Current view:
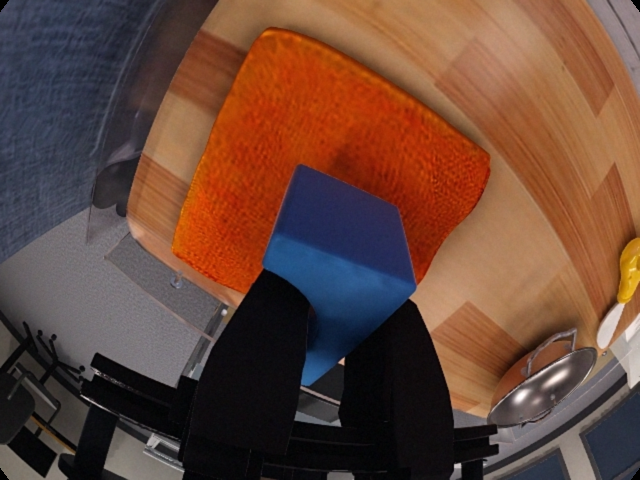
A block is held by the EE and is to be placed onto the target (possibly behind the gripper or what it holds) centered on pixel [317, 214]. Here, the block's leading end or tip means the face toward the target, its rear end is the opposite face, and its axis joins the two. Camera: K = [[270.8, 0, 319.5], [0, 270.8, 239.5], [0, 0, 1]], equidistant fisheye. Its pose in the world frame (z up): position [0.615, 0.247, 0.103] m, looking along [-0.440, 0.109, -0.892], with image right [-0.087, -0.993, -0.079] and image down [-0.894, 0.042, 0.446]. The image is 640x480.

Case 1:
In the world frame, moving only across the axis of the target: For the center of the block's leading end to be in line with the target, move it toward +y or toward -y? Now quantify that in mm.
-y, 2.0 mm
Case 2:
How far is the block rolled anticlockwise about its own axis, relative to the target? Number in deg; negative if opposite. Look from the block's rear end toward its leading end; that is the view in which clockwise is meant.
+4
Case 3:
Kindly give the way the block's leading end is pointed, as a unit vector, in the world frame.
[0.21, -0.02, -0.98]
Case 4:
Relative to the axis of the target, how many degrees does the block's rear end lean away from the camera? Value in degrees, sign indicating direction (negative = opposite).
+12
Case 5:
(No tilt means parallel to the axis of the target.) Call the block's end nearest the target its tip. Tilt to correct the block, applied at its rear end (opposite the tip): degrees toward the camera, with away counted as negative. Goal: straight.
12°
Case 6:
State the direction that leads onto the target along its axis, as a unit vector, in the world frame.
[0.00, 0.00, -1.00]
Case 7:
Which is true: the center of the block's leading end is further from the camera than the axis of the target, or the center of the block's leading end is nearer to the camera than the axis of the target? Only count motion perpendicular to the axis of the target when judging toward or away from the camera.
further
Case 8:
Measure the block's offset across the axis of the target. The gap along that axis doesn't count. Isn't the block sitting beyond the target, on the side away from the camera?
Yes
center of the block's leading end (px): (309, 258)
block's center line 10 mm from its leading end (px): (305, 281)
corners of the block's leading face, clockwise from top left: (297, 160), (400, 206), (316, 318), (245, 294)
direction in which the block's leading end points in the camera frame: [0.08, -0.63, 0.78]
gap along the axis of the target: 17.0 mm
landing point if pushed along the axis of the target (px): (314, 235)
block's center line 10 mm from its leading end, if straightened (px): (305, 276)
